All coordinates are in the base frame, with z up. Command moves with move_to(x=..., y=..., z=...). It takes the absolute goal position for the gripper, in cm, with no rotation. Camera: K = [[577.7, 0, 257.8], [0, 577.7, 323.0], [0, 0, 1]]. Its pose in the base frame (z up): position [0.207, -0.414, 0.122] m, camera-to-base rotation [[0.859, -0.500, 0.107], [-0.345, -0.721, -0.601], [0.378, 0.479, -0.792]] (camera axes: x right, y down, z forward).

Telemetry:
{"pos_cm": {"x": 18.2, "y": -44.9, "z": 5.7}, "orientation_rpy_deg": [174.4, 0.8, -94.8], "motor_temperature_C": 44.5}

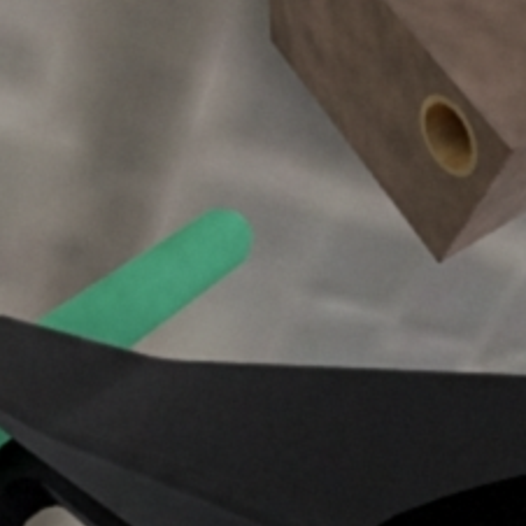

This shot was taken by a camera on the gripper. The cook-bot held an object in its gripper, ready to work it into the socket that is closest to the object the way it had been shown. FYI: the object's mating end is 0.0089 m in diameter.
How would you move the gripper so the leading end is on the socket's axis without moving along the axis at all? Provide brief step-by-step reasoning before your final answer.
Now at {"x": 18.2, "y": -44.9, "z": 5.7}
Move by {"x": 0.0, "y": 0.0, "z": 0.6}
x: 18.2 + 0.0 = 18.2
y: -44.9 + 0.0 = -44.9
z: 5.7 + 0.6 = 6.3
Final answer: move_to(x=18.2, y=-44.9, z=6.3)
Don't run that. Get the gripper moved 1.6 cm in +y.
move_to(x=18.2, y=-43.3, z=5.7)
